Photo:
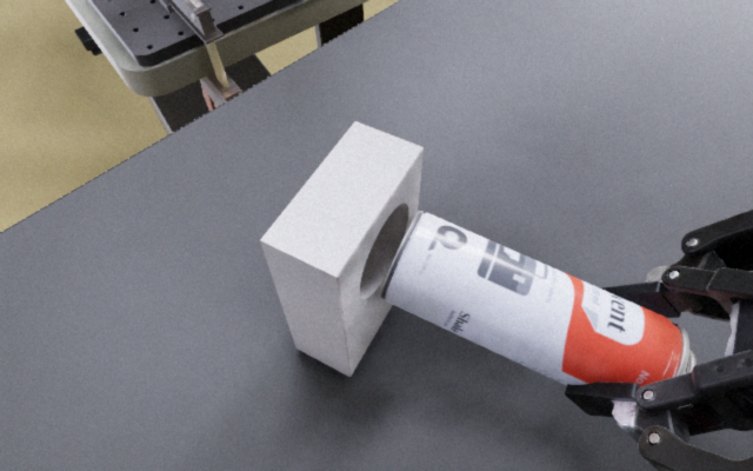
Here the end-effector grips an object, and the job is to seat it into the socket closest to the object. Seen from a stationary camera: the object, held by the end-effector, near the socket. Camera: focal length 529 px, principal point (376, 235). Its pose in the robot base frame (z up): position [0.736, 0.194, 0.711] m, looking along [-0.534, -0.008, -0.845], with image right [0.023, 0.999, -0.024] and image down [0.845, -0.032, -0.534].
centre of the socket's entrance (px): (385, 251)
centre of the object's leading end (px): (399, 253)
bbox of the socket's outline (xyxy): [359, 203, 408, 299]
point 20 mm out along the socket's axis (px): (420, 267)
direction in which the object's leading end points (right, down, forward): [-0.90, -0.41, 0.13]
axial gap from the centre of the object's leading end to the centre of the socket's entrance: 4.7 mm
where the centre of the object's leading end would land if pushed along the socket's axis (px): (392, 250)
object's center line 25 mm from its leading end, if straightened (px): (442, 273)
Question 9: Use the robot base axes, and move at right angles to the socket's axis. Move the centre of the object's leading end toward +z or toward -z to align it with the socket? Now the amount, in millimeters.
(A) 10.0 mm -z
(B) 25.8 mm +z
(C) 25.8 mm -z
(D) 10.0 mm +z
D
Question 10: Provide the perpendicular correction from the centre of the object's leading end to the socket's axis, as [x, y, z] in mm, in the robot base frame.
[6.4, -3.7, 10.0]
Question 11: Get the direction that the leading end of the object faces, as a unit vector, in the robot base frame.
[-0.43, -0.89, 0.13]
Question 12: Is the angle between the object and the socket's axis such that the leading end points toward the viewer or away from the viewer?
toward
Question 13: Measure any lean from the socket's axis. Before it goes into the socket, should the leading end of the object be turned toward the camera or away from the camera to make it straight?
away
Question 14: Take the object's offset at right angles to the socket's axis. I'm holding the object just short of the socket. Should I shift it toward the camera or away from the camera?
I should shift it toward the camera.
